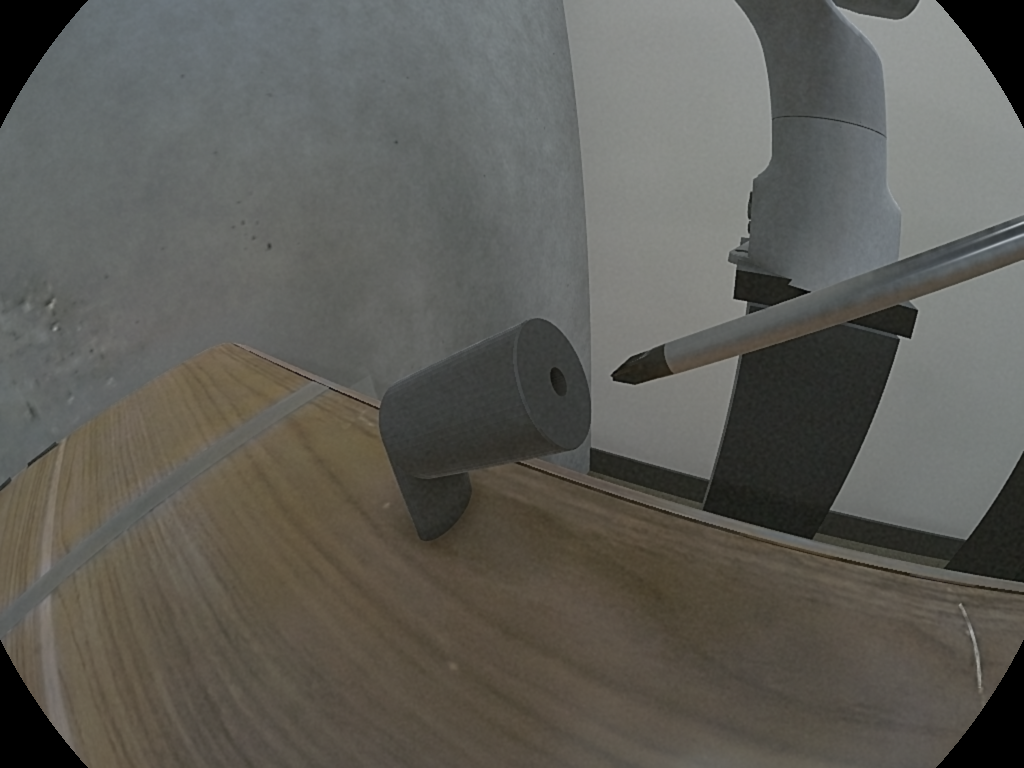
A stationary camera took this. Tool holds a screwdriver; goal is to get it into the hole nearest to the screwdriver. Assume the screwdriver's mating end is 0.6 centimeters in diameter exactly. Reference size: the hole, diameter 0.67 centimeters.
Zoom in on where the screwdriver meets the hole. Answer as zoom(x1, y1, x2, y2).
zoom(520, 300, 730, 510)
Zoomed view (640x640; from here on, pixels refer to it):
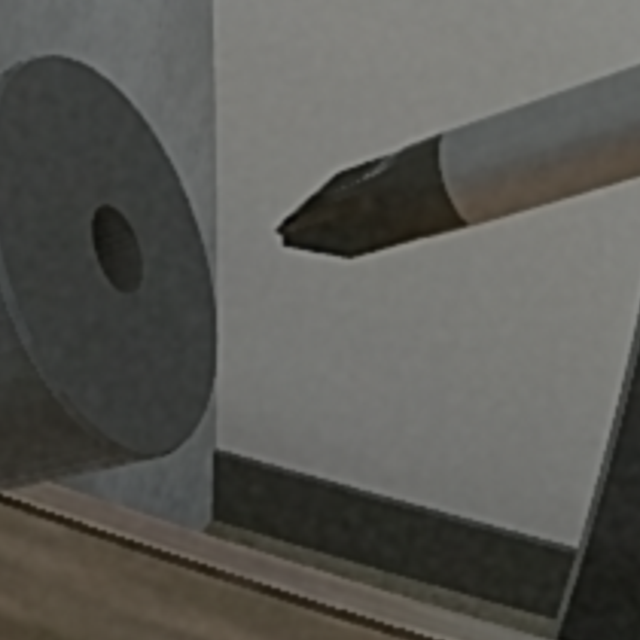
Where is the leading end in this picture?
(283, 234)
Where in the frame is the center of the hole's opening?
(118, 249)
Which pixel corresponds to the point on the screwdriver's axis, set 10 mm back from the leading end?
(409, 194)
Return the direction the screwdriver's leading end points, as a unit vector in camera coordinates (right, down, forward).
[-0.63, 0.23, 0.74]
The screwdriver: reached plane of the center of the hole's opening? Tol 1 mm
no
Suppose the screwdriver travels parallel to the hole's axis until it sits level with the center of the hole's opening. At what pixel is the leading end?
(134, 281)
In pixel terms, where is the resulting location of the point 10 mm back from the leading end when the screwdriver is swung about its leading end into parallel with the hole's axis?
(420, 189)
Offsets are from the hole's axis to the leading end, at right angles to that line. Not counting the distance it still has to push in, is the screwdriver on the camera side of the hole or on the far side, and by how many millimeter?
On the far side, 0.8 mm.
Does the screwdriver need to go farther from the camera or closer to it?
Closer to the camera, by 0.8 mm.
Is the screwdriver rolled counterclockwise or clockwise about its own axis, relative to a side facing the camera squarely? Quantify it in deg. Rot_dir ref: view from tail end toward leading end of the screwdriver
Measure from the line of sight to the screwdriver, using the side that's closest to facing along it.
18° counterclockwise
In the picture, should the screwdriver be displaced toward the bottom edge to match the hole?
No
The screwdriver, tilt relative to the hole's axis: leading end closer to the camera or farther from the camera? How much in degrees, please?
13° farther
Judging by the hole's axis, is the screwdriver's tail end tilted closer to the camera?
yes
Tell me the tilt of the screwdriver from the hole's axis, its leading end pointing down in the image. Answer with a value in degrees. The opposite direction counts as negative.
0
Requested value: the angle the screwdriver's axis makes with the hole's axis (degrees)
13
